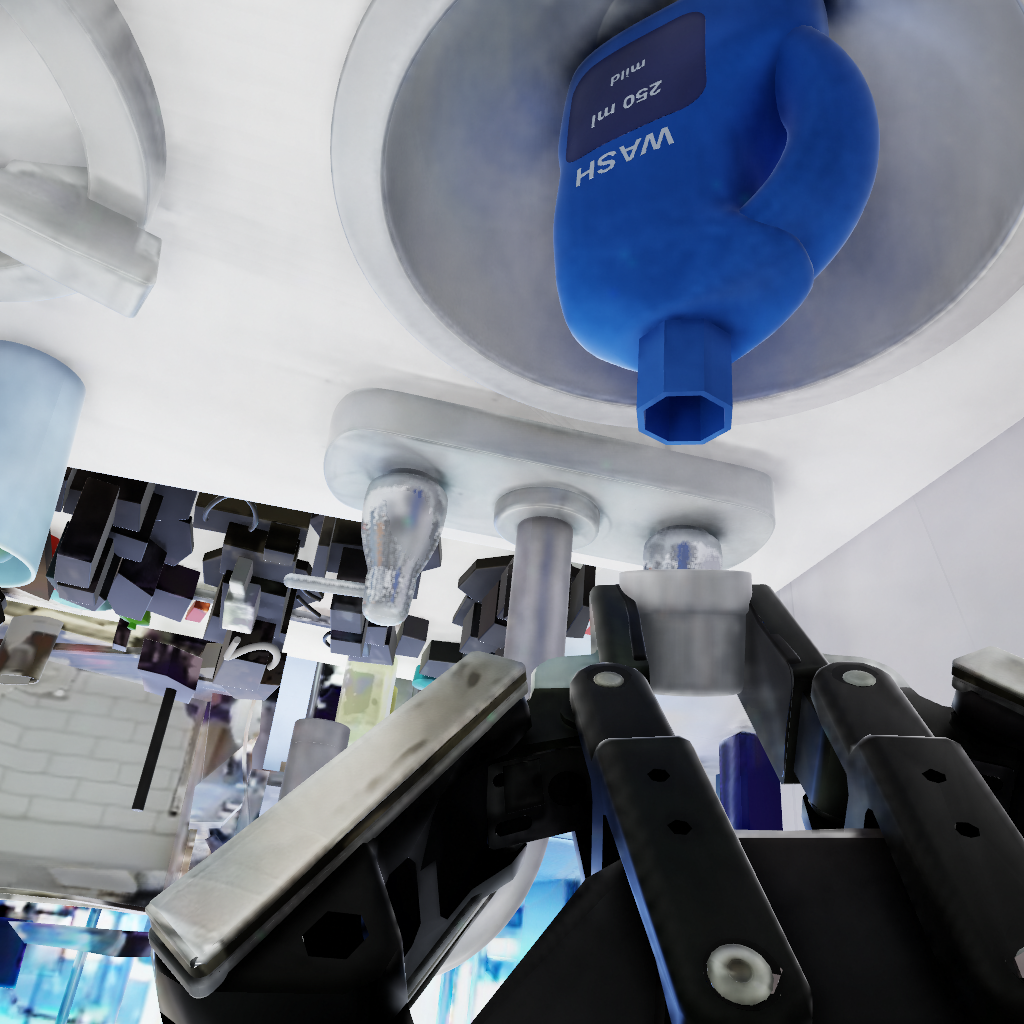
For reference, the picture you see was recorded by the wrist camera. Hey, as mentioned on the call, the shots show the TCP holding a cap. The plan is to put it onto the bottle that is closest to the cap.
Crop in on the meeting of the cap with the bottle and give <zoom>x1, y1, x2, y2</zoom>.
<zoom>490, 310, 920, 740</zoom>
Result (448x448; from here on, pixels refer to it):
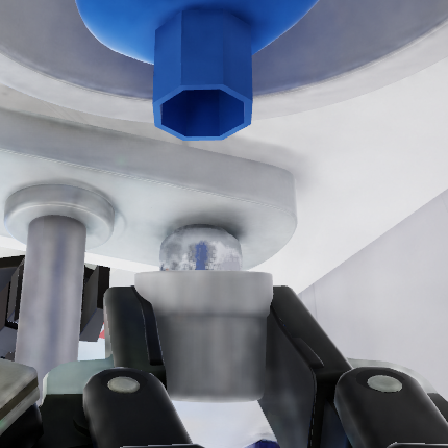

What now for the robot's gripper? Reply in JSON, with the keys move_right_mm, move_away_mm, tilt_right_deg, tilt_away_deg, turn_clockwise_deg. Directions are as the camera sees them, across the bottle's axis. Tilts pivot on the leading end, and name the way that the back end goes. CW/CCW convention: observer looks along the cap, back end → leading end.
{"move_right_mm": 0.1, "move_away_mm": -9.3, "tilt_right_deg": 0, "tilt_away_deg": -22, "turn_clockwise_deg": 0}

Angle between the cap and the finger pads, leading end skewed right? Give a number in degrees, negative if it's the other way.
1.2

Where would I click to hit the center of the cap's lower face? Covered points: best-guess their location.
(202, 273)

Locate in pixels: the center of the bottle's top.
(202, 114)

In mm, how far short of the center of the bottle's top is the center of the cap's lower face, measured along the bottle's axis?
30 mm

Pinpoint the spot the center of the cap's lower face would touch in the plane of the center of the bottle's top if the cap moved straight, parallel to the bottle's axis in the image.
(202, 140)

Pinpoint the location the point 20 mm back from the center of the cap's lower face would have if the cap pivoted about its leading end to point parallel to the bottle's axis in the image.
(203, 375)

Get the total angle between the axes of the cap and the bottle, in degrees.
22.2 degrees
